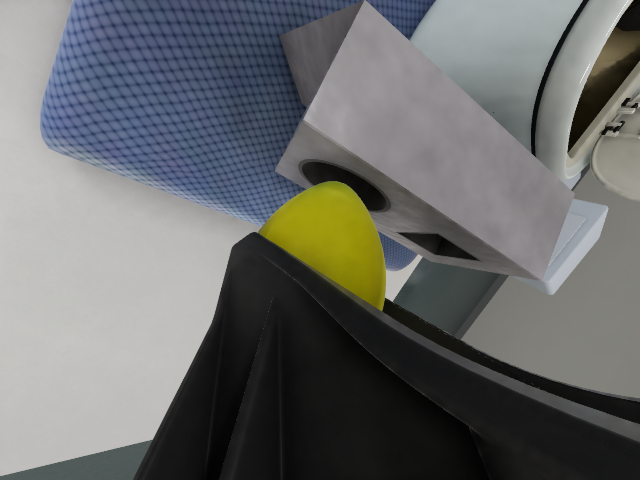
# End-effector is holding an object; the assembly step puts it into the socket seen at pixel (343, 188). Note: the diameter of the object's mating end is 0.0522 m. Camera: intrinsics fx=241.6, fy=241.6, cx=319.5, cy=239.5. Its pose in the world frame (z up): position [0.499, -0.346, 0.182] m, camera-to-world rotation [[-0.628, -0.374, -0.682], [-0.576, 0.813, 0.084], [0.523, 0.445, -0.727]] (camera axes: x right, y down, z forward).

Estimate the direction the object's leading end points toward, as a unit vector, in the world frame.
[0.01, -0.89, -0.46]
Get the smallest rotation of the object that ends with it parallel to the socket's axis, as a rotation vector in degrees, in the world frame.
[-13, 0, 0]
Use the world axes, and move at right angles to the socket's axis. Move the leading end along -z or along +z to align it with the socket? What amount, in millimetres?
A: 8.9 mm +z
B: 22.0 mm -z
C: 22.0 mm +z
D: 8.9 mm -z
B
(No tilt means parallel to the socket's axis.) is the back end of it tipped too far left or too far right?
right
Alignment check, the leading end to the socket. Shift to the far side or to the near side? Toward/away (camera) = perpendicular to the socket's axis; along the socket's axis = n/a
far side
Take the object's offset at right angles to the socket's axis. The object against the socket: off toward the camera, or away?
toward the camera
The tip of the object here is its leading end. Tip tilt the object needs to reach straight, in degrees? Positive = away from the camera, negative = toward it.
-10°
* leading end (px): [339, 185]
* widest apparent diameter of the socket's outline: 93 px
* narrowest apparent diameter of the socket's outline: 31 px
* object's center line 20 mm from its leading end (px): [327, 226]
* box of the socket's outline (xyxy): [301, 161, 386, 210]
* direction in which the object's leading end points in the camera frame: [0.27, -0.93, 0.25]
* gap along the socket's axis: 10.3 mm
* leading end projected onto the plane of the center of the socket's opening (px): [348, 164]
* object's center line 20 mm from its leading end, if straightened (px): [319, 225]
